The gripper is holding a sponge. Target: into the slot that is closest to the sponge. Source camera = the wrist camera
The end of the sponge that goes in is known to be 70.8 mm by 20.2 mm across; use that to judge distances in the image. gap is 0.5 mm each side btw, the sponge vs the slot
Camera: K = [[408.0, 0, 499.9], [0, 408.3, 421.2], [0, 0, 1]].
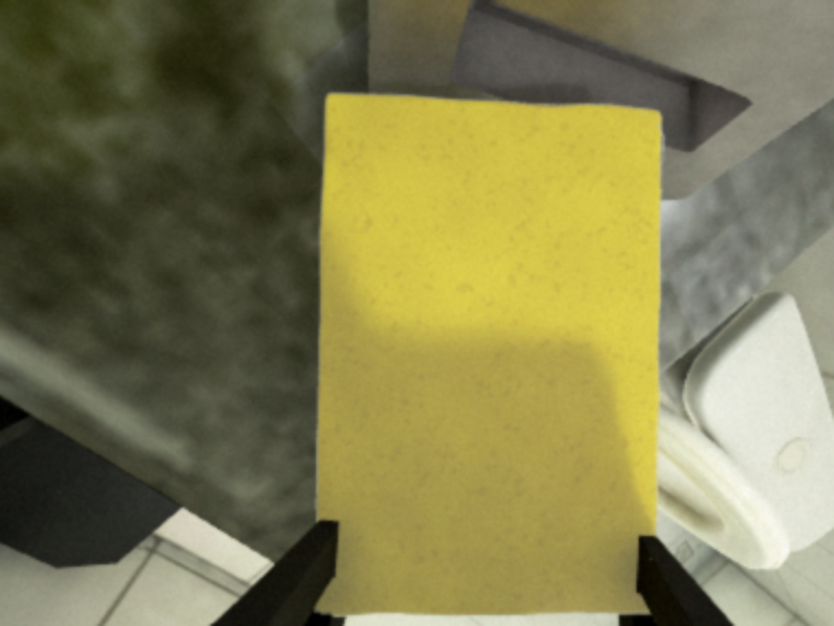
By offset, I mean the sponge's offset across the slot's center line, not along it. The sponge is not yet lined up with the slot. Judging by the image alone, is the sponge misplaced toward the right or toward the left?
Toward the left
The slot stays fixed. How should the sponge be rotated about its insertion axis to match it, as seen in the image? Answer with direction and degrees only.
clockwise 17 degrees
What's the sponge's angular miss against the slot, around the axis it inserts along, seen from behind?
17 degrees counterclockwise
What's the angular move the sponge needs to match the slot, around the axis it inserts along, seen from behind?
17 degrees clockwise
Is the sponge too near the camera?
Yes
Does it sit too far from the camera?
No.
